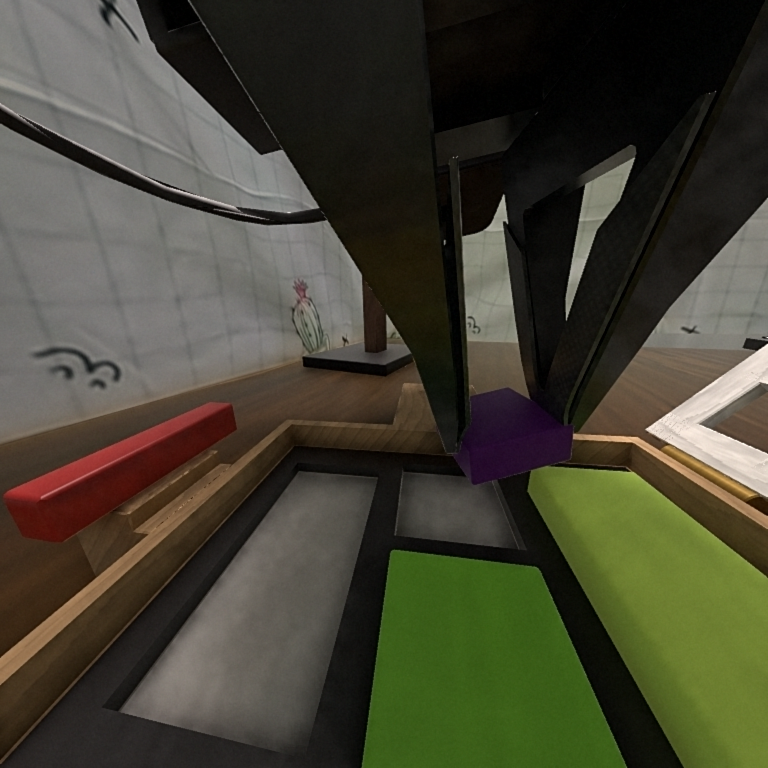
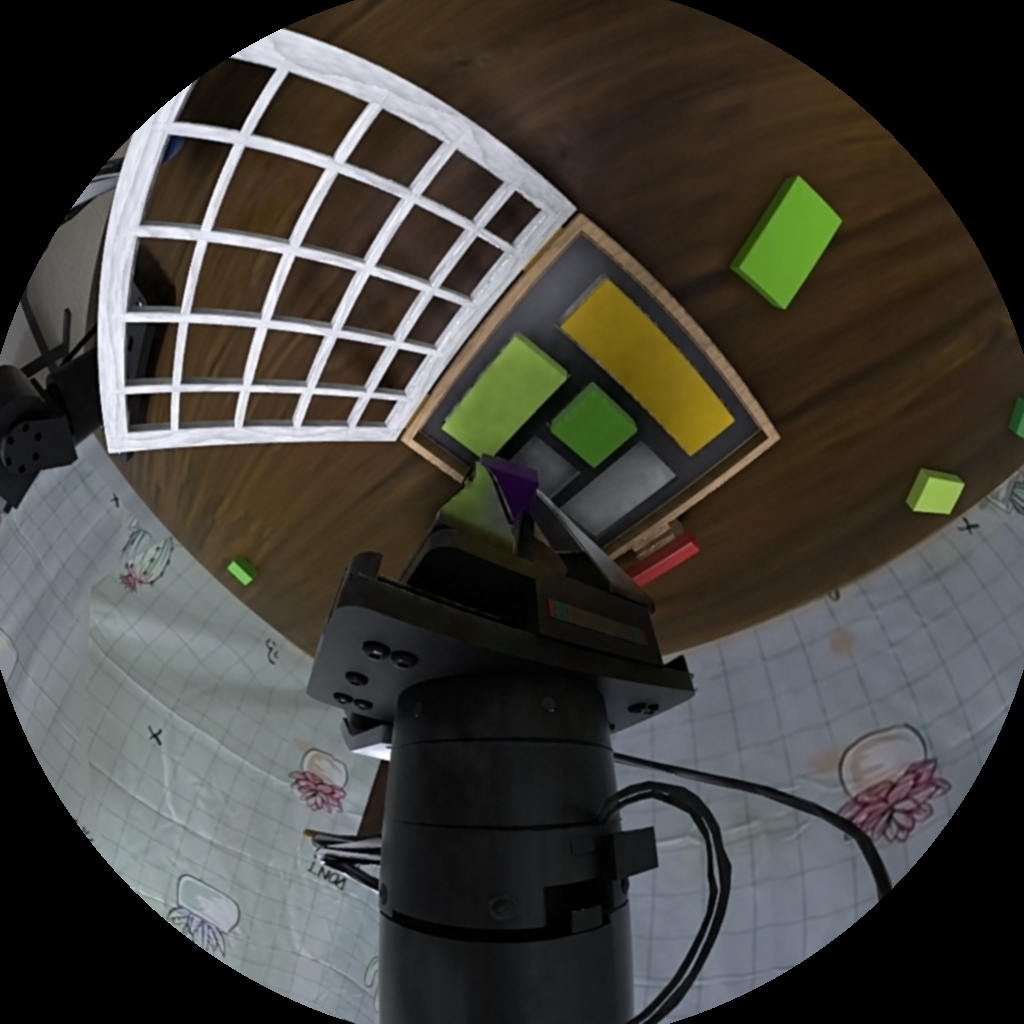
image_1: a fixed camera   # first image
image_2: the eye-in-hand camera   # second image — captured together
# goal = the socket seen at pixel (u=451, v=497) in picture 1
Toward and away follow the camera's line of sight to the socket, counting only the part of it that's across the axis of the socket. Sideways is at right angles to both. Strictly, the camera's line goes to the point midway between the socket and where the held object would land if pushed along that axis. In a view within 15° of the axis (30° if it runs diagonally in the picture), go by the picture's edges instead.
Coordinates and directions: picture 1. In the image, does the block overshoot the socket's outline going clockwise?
No.
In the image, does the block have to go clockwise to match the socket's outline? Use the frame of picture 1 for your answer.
Yes.
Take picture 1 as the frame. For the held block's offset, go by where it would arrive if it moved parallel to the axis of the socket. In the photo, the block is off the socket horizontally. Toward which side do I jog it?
The left side
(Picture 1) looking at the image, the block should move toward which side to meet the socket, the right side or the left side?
the left side
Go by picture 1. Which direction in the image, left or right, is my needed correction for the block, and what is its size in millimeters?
Left, 10.3 mm
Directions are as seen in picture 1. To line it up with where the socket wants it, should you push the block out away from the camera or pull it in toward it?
Pull in
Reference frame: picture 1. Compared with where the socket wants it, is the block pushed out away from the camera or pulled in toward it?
Pushed out
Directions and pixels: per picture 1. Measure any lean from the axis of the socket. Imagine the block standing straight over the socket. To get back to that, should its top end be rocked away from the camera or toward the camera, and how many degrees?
Away from the camera, 8 degrees.
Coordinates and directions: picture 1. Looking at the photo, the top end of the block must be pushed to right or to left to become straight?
right
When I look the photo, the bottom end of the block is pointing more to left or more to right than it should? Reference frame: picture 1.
right
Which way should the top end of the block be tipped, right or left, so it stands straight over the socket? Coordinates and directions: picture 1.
It should be tipped right.
